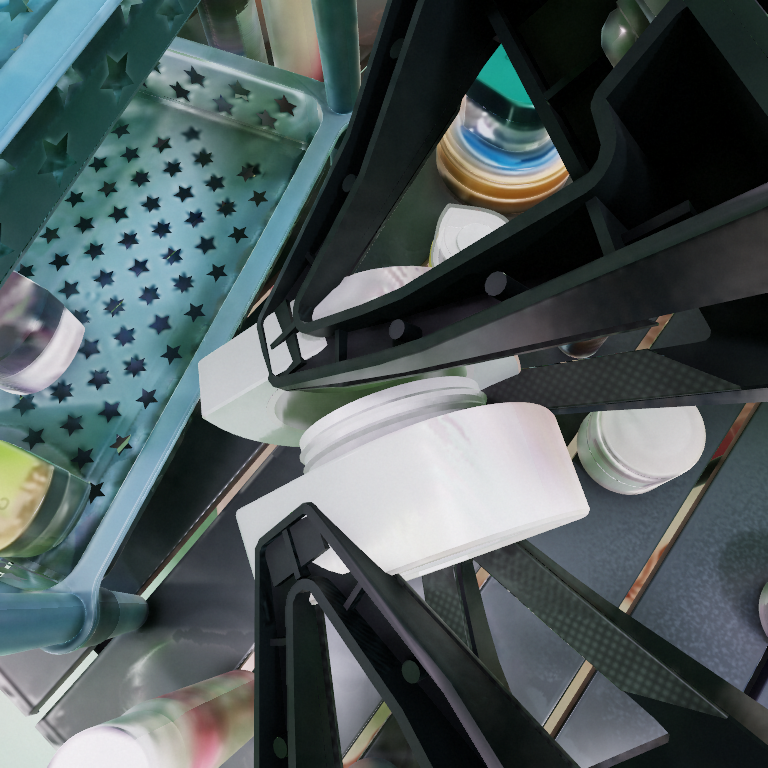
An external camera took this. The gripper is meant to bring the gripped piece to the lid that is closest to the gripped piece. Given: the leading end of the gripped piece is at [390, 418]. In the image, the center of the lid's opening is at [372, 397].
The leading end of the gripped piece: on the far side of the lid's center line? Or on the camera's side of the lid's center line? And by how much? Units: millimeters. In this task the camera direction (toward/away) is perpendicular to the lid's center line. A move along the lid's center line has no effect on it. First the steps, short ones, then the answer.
Leading end at [390, 418], lid at [372, 397]
Gap along the axis ≈ 5.3 mm
Pushed straight in, it lands at [384, 393]
Its miss has a component of 1.1 px towards the camera
Scale that way ≈ 1.85 px/mm
Offset = 1.1 / 1.85 = 0.6 mm
Answer: camera's side, 0.6 mm
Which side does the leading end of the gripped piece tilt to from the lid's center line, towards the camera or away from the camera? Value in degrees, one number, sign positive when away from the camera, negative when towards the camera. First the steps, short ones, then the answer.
If it were straight, the gripped piece would be seen about 71° from end-on
It's seen about 74° from end-on
Its back end leans 74 - 71 = 3° away from the camera, so its leading end points towards the camera
Answer: -3
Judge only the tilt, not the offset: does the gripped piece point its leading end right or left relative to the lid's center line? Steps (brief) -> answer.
Leading end at [390, 418]
20 mm back along its center line: [424, 519]
If it were straight, that would be at [414, 521]
The difference has a component of 10.9 px right
At about 5.57 px/mm, that's 10.9 / 5.57 = 2.0 mm
Its back end leans asin(2.0 / 20) = 6° that way, so its leading end points left
Answer: left
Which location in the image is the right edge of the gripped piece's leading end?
[478, 389]
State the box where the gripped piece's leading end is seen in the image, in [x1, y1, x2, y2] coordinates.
[299, 376, 477, 454]
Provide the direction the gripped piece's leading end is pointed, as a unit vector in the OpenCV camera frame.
[-0.31, -0.89, 0.32]
